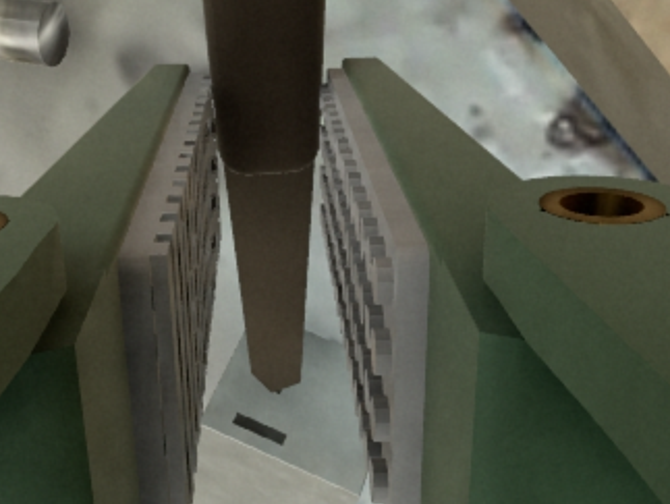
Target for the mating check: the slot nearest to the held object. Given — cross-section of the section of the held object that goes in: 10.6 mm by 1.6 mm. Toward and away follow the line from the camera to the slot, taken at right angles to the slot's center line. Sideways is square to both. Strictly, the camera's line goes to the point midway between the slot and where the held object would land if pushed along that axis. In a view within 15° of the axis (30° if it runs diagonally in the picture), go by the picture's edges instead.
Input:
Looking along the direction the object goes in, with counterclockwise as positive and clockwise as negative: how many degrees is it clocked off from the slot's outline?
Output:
25°
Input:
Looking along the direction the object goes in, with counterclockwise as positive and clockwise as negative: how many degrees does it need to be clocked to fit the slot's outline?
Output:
-25°
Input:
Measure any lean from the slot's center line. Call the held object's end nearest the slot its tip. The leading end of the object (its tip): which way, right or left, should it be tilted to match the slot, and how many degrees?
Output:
Left, 11°
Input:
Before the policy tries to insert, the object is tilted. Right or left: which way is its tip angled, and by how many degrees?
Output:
Right, 11 degrees
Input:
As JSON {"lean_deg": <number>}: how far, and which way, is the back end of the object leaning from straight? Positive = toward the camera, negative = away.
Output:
{"lean_deg": 15}
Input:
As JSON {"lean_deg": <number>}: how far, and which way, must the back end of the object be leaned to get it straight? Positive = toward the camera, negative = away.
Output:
{"lean_deg": -15}
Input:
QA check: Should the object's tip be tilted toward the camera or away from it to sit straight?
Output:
The tip should be tilted 15° toward the camera.
